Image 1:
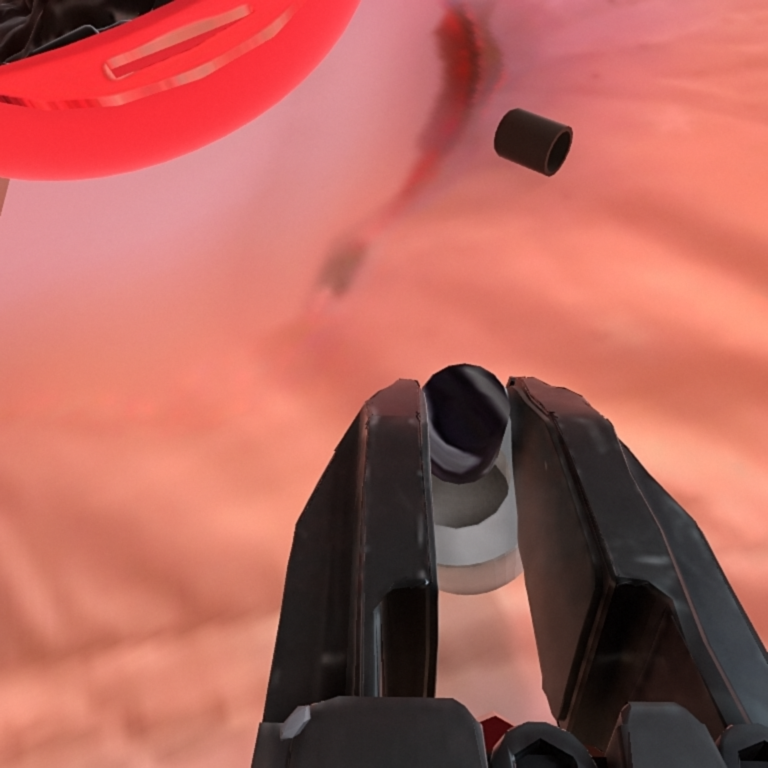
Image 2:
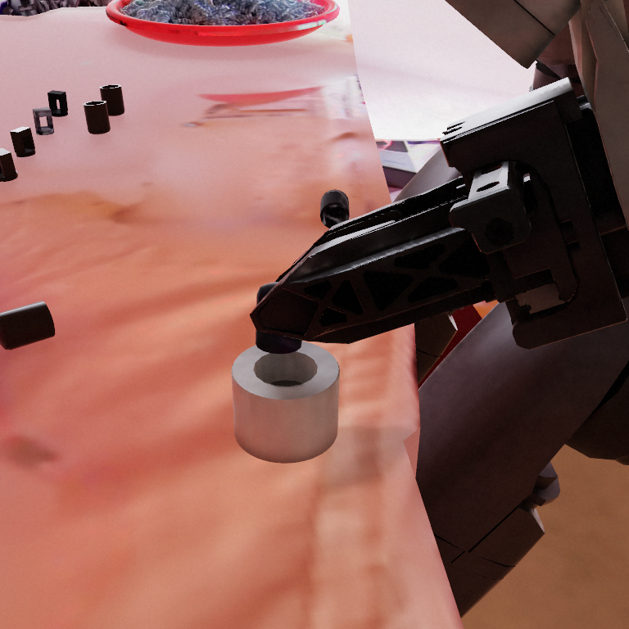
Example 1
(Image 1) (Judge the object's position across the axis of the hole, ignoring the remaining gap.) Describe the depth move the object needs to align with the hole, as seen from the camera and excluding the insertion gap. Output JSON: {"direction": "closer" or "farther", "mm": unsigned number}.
{"direction": "closer", "mm": 2.4}
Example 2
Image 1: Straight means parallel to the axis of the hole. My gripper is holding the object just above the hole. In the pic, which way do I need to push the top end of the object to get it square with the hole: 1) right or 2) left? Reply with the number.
2
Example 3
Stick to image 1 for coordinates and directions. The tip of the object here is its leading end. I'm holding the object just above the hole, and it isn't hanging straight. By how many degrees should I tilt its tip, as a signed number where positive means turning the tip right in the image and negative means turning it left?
7.3°
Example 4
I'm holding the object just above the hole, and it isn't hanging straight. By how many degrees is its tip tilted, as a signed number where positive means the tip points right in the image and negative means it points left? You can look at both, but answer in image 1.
-7.3°
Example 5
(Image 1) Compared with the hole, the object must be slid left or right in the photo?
Left
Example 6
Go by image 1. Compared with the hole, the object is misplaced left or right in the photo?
Right
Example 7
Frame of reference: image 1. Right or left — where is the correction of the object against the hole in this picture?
Left
